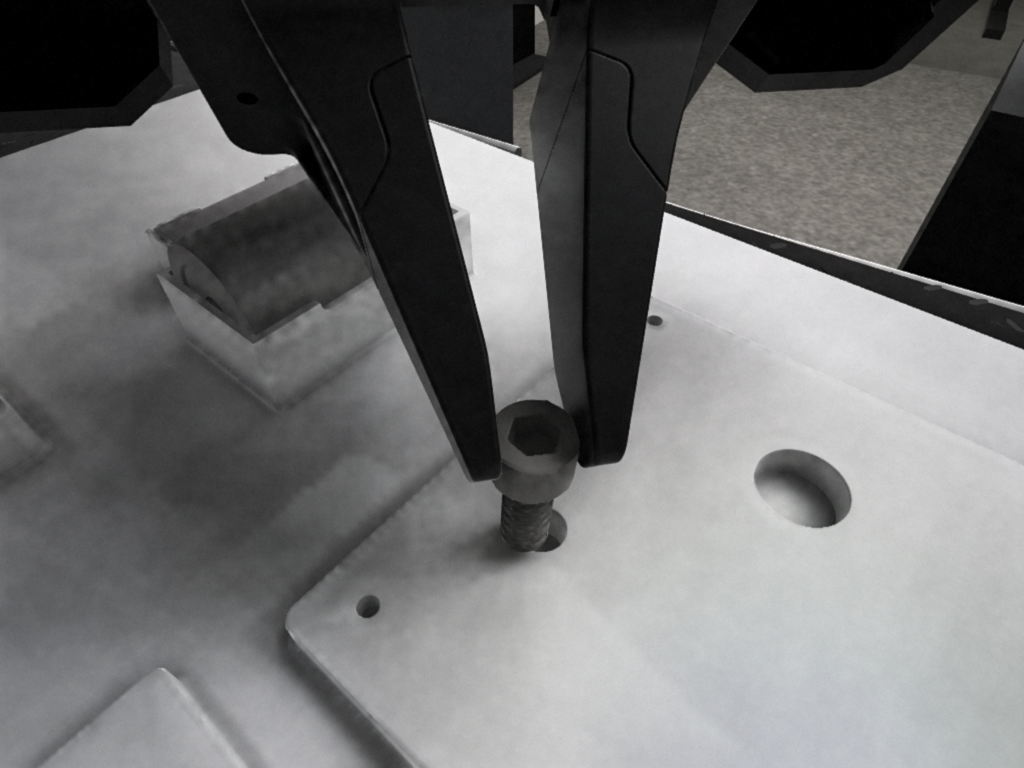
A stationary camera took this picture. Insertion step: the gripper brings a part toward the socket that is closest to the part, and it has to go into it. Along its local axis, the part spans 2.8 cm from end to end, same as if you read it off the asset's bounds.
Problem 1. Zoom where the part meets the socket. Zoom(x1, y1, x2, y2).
zoom(440, 380, 640, 580)
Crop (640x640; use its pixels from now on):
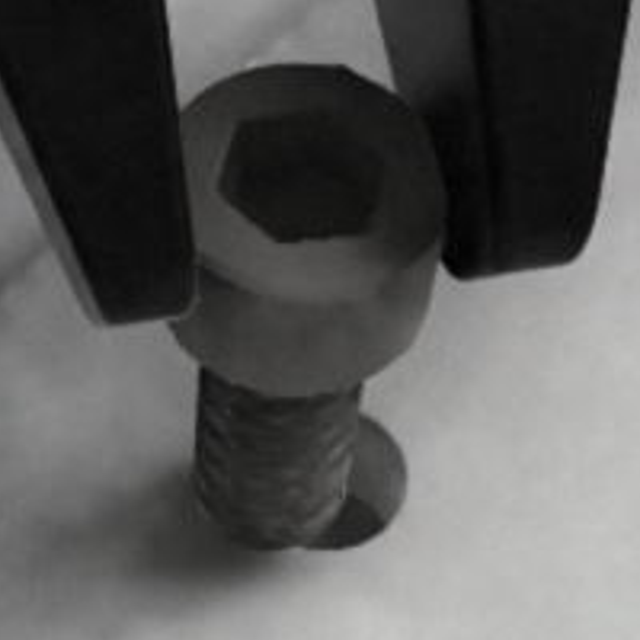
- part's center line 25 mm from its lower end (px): (297, 218)

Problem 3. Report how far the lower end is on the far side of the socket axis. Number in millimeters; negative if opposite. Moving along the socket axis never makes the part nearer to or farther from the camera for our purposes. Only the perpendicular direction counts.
-2.6
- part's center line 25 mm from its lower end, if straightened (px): (273, 197)
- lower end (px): (268, 485)

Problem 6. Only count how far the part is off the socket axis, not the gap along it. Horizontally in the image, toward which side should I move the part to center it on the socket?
The right.

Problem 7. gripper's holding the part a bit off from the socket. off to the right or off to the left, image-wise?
to the left

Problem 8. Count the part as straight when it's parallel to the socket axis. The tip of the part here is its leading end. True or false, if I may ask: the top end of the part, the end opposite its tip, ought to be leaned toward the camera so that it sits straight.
False

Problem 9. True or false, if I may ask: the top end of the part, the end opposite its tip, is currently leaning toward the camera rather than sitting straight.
True
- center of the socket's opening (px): (324, 475)
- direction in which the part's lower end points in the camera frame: [-0.04, 0.65, 0.76]

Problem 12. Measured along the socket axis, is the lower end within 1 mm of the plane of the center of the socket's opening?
no

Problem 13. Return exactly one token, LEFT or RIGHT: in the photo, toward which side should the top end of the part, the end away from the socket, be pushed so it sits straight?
LEFT

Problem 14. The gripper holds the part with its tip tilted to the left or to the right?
The tip is tilted to the left.
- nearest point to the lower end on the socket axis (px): (326, 445)
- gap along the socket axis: 3.2 mm
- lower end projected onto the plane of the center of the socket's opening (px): (268, 514)
